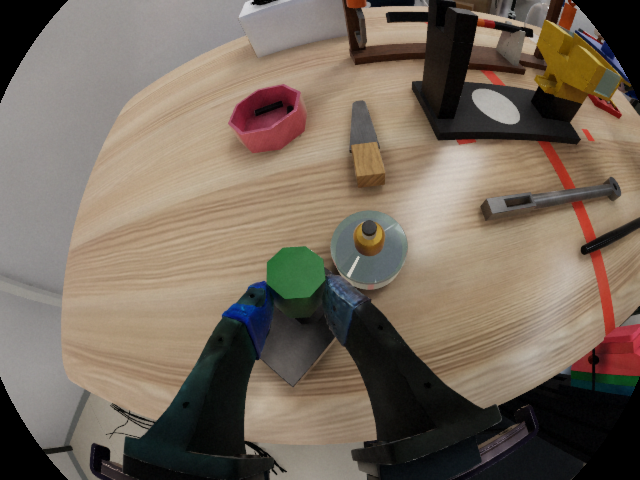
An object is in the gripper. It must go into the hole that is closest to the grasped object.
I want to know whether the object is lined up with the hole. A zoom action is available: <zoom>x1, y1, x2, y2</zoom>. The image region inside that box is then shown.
<zoom>260, 240, 370, 350</zoom>
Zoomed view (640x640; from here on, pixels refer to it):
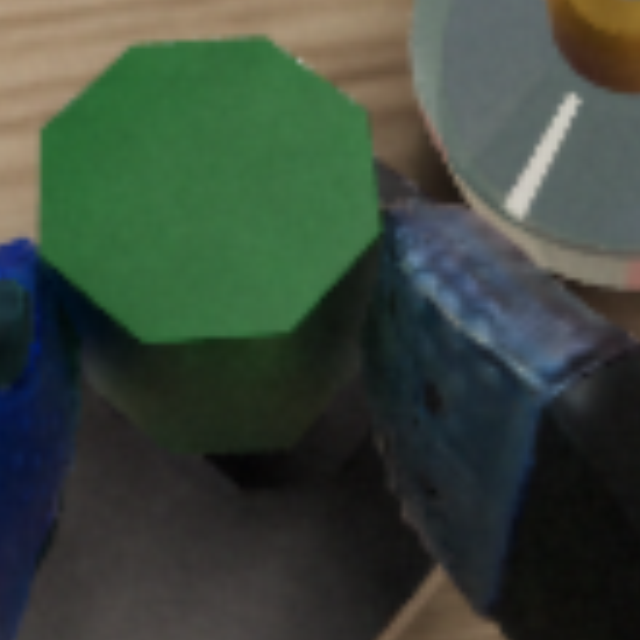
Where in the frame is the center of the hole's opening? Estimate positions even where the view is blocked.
[250, 337]
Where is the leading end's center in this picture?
[222, 323]
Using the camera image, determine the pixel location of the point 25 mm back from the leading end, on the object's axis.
[208, 198]
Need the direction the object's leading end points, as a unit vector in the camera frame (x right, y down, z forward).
[-0.04, 0.57, 0.82]
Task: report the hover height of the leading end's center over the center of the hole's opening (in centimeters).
0.94 cm
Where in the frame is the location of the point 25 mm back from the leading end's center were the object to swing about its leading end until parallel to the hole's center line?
[125, 282]
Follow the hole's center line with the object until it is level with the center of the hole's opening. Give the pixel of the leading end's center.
[249, 335]
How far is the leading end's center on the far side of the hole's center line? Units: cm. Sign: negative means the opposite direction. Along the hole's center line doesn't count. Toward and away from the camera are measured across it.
0.01
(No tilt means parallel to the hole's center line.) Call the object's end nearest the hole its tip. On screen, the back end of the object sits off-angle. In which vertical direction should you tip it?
Down
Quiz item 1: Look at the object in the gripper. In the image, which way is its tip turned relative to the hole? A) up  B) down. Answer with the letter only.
B
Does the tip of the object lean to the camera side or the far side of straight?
It leans to the far side, by 6.7°.
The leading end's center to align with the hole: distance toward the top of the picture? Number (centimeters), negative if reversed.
-0.02
